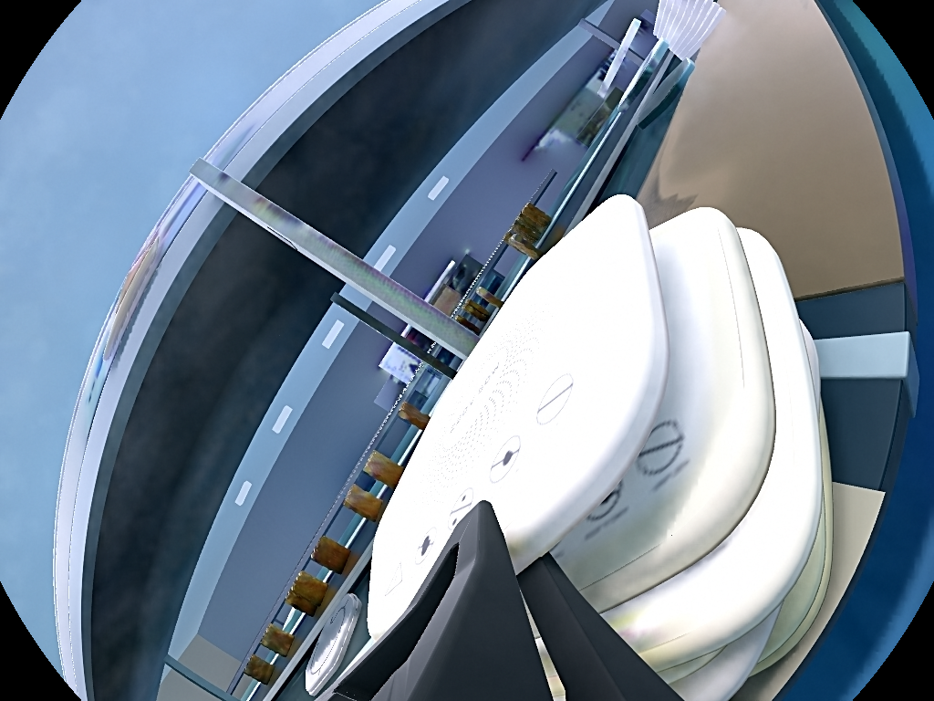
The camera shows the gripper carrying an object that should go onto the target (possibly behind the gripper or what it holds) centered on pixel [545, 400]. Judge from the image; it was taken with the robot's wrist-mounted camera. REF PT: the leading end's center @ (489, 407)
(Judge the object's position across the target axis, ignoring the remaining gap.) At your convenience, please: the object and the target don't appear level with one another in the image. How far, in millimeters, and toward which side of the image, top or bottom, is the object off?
Toward the bottom, 19.3 mm
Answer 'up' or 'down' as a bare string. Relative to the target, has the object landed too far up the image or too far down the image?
down
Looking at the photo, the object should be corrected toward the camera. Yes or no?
Yes
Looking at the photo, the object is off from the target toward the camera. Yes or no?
No
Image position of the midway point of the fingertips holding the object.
(491, 521)
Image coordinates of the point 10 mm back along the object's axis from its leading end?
(474, 398)
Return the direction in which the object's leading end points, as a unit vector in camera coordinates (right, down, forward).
[0.84, 0.52, 0.11]
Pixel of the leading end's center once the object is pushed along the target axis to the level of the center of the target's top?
(521, 427)
